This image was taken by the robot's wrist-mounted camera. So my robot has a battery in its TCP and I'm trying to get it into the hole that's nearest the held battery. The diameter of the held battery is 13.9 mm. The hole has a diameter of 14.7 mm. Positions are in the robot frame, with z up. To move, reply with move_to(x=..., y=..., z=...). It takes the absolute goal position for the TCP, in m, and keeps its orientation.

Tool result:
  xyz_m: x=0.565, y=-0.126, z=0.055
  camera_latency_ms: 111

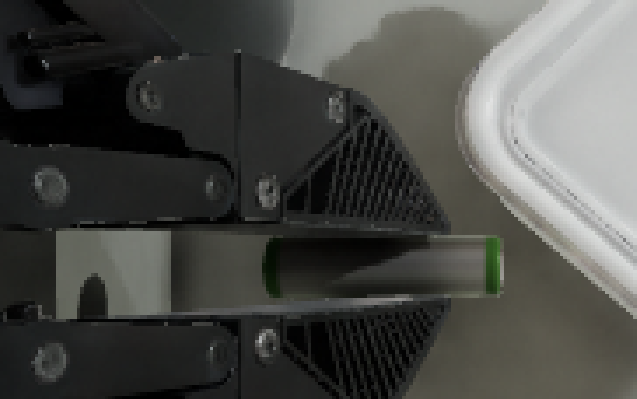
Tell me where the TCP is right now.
x=0.565, y=-0.126, z=0.055
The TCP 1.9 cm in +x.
move_to(x=0.584, y=-0.126, z=0.055)
